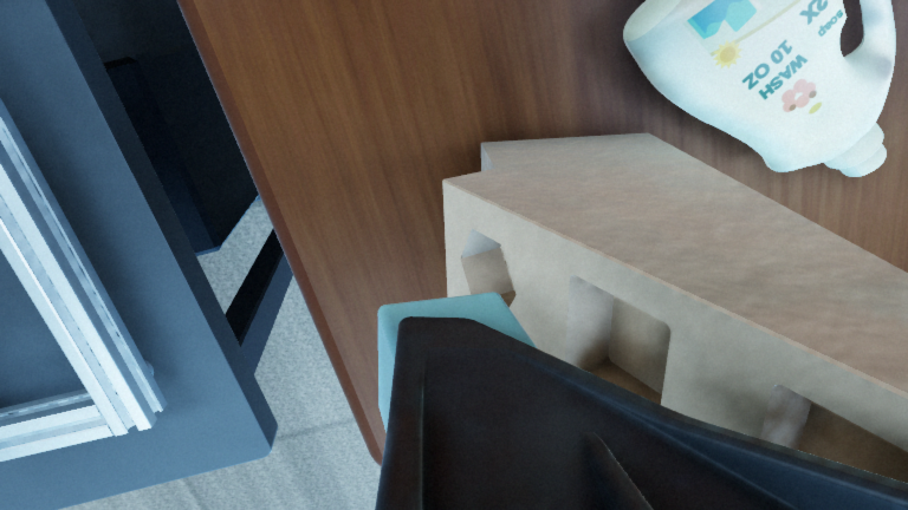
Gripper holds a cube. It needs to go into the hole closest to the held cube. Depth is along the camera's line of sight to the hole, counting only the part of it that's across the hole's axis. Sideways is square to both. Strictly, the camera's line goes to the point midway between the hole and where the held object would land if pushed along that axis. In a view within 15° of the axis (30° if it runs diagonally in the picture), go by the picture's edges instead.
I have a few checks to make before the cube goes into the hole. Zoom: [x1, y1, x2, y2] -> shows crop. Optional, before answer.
[360, 100, 770, 510]
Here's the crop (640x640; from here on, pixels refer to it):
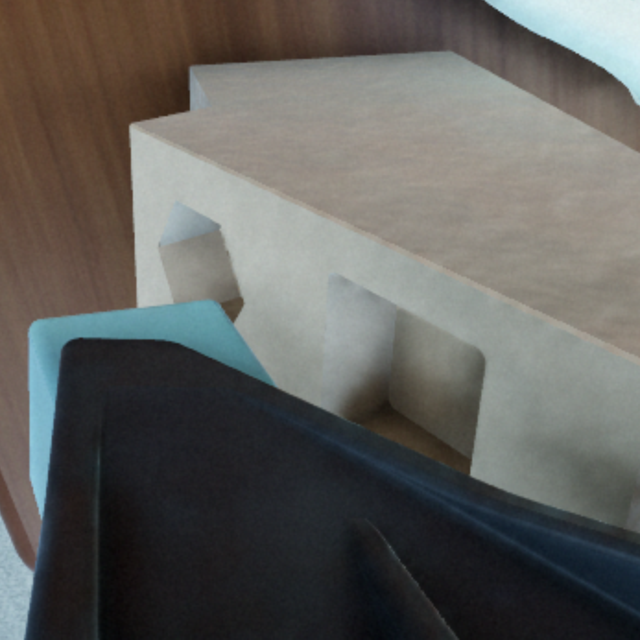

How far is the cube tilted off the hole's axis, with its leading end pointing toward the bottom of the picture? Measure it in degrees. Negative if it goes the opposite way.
12

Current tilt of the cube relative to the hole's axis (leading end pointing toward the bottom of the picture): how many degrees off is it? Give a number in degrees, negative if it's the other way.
12

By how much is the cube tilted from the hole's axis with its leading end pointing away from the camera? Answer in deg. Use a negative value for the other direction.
-7

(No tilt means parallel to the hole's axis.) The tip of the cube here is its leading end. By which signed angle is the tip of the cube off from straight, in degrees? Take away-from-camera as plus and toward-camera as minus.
-7°

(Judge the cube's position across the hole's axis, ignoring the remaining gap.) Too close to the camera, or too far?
Too close.

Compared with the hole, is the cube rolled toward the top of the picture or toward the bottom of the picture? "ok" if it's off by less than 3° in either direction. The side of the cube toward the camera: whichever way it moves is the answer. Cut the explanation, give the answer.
Down

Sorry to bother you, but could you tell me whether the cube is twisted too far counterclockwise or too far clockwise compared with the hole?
Clockwise

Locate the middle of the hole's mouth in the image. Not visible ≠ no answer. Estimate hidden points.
(391, 399)

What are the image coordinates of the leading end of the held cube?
(244, 432)

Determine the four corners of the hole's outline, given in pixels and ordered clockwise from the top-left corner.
(328, 268), (487, 353), (460, 542), (319, 435)

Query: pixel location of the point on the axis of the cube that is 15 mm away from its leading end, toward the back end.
(119, 453)

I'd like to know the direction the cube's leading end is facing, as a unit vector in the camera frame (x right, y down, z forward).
[0.95, -0.09, 0.29]

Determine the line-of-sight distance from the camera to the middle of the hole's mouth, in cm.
12.2 cm

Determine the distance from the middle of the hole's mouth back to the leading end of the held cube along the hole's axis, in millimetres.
24.0

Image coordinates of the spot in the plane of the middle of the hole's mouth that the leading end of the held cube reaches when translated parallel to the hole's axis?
(395, 369)
